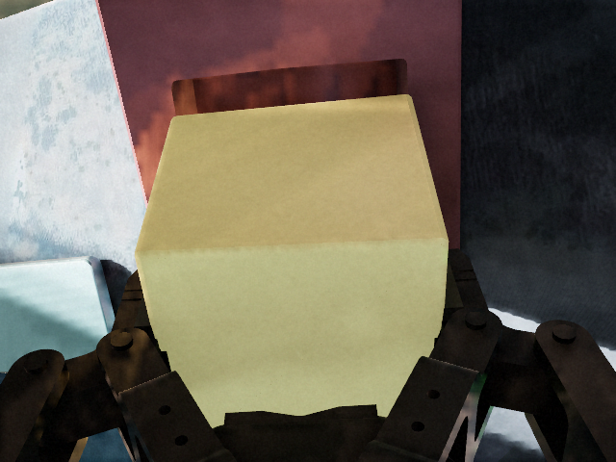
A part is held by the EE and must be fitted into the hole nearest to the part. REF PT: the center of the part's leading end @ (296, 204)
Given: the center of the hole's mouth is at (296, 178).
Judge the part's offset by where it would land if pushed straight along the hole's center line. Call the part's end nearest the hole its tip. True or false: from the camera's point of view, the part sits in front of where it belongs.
False

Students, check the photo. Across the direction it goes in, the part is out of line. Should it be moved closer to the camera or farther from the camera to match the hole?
Closer

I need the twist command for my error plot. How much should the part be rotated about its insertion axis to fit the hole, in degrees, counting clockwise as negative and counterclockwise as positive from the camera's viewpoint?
2°

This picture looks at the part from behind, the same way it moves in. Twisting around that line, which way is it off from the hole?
Clockwise.

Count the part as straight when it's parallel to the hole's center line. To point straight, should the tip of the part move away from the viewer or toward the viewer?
away

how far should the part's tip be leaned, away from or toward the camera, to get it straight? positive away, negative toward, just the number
+5°
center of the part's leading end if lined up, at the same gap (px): (296, 187)
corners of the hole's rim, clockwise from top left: (162, 80), (406, 56), (413, 262), (205, 279)
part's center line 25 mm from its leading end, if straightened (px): (295, 244)
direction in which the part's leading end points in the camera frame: [-0.03, -0.59, 0.81]
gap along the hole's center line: 6.5 mm

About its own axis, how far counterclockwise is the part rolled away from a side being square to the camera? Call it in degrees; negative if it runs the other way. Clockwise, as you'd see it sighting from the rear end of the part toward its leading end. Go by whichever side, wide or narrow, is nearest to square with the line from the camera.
3
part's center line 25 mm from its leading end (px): (298, 251)
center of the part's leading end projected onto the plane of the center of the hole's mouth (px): (297, 194)
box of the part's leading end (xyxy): [163, 92, 411, 296]
